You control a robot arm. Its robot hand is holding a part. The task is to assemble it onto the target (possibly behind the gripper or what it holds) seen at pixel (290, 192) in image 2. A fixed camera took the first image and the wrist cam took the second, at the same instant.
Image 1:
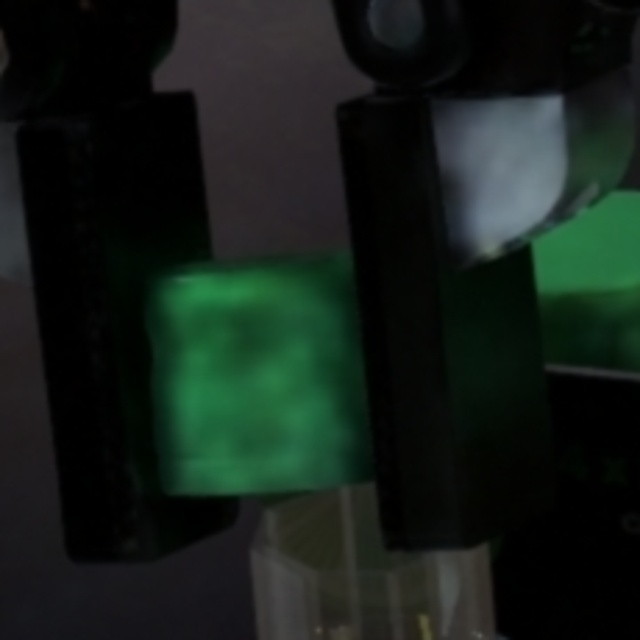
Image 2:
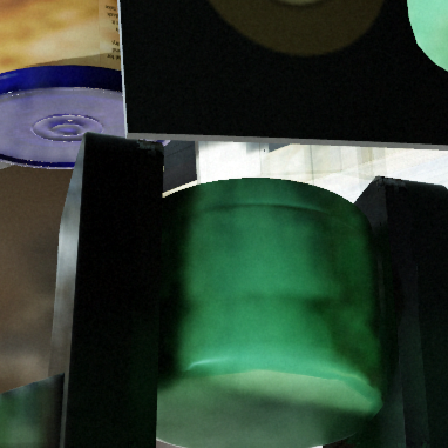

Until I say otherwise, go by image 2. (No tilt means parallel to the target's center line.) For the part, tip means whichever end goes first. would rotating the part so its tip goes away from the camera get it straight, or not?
no
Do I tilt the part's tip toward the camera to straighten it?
Yes.
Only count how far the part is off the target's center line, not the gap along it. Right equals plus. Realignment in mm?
4.5 mm
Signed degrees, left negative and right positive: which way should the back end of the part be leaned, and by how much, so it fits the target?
+2°
